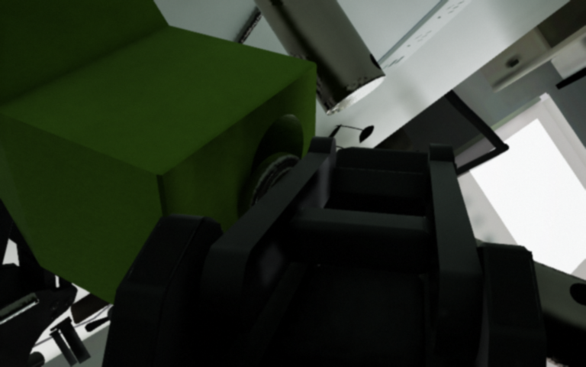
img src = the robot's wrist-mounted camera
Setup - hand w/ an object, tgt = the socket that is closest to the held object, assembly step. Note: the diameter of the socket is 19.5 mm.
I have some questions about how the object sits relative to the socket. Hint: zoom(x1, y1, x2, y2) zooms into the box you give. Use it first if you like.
zoom(140, 60, 410, 330)
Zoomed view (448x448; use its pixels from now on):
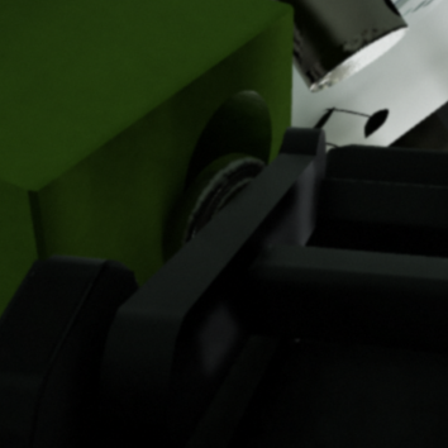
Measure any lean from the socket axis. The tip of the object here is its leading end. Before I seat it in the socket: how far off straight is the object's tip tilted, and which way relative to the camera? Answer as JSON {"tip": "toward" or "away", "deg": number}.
{"tip": "away", "deg": 4}
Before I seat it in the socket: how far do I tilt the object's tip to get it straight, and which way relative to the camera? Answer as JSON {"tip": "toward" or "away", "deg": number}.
{"tip": "toward", "deg": 4}
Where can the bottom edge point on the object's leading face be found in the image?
(185, 296)
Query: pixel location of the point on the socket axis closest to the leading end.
(236, 172)
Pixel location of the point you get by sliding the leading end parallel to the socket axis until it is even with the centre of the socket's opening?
(206, 222)
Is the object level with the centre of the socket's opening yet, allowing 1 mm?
yes
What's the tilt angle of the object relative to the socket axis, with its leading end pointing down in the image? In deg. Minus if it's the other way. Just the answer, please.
-2
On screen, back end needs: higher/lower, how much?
Higher, 2°
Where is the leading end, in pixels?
(213, 224)
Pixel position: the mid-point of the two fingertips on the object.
(410, 232)
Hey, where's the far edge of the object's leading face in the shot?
(249, 235)
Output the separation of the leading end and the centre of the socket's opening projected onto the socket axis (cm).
0.1
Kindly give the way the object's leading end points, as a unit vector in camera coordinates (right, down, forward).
[-0.81, -0.32, 0.50]
